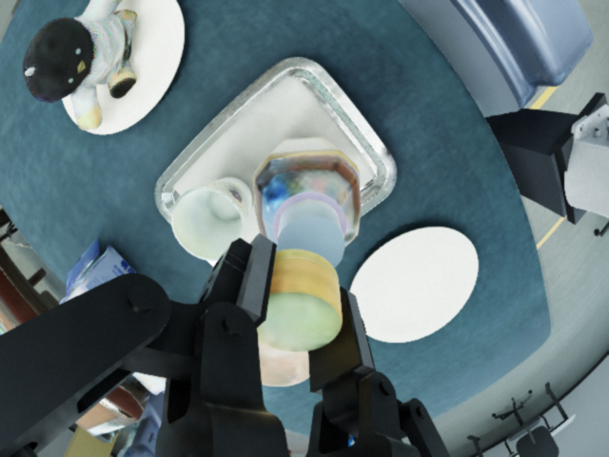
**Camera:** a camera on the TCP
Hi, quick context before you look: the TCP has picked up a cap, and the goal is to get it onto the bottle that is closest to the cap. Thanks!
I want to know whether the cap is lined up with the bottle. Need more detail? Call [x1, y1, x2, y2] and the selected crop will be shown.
[240, 180, 410, 350]
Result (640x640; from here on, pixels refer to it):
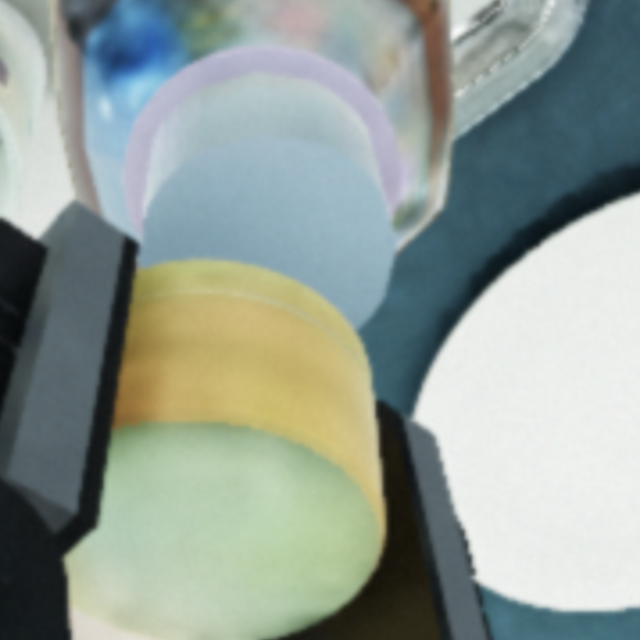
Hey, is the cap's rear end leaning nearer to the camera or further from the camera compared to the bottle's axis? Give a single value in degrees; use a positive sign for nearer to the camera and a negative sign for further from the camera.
-6
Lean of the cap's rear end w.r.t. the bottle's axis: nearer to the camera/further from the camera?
Further
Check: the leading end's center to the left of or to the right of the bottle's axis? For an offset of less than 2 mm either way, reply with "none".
Left
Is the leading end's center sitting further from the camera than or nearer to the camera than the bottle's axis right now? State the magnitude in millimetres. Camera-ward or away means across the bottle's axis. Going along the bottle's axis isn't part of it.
9.5 mm further
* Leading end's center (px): [208, 389]
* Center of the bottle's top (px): [268, 256]
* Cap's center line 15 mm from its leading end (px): [201, 502]
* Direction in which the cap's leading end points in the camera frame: [0.02, -0.50, 0.86]
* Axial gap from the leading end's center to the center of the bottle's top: 10.3 mm
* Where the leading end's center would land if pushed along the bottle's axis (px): [210, 334]
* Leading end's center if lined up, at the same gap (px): [271, 307]
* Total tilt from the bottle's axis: 6 degrees
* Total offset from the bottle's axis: 11.3 mm
